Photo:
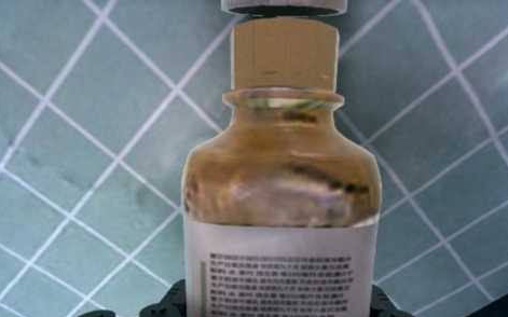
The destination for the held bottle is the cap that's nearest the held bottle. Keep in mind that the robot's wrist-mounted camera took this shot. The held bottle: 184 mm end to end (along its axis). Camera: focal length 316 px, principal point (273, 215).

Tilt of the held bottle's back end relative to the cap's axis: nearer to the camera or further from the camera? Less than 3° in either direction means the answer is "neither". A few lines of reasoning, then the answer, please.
If it were straight, the held bottle would be seen about 89° from end-on
It's seen about 76° from end-on
Its back end leans 89 - 76 = 13° nearer to the camera, so its leading end points further from the camera
=> Nearer
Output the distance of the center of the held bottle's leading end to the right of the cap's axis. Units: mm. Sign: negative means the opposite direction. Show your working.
Leading end at (284, 35), cap at (283, 11)
Gap along the axis ≈ 7.0 mm
Pushed straight in, it lands at (285, 9)
Its miss has a component of 1.5 px to the right
Scale that way ≈ 3.06 px/mm
Offset = 1.5 / 3.06 = 0.5 mm
=> 0.5
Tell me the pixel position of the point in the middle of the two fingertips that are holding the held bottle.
(277, 291)
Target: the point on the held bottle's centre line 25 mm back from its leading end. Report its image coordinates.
(282, 115)
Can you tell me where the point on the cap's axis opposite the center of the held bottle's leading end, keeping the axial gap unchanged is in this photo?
(283, 35)
